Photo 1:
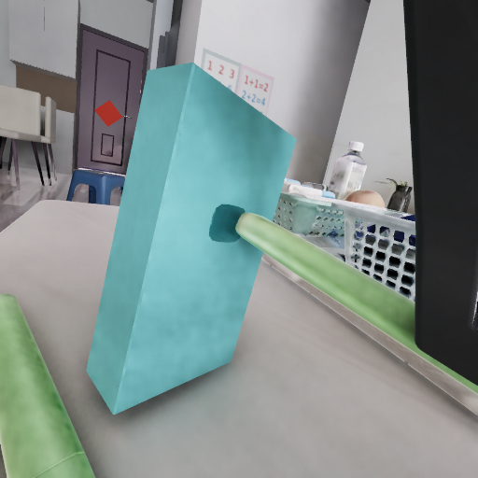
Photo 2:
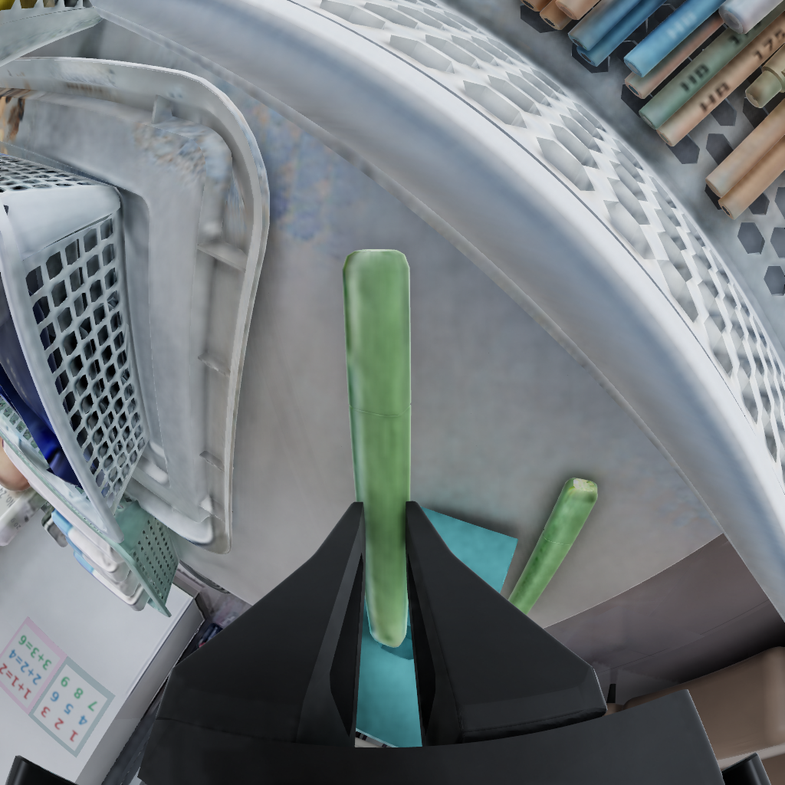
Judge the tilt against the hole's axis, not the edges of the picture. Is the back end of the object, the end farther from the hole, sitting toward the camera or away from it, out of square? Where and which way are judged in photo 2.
Away from it

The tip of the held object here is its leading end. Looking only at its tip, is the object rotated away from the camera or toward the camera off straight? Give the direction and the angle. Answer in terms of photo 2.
Toward the camera, 12.4°

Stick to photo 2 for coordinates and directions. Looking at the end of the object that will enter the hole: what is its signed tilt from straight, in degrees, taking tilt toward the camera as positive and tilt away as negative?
12.4°

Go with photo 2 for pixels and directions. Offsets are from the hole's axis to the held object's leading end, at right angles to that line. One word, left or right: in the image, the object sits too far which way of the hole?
left

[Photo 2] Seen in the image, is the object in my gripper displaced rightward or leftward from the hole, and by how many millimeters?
Leftward, 5.5 mm
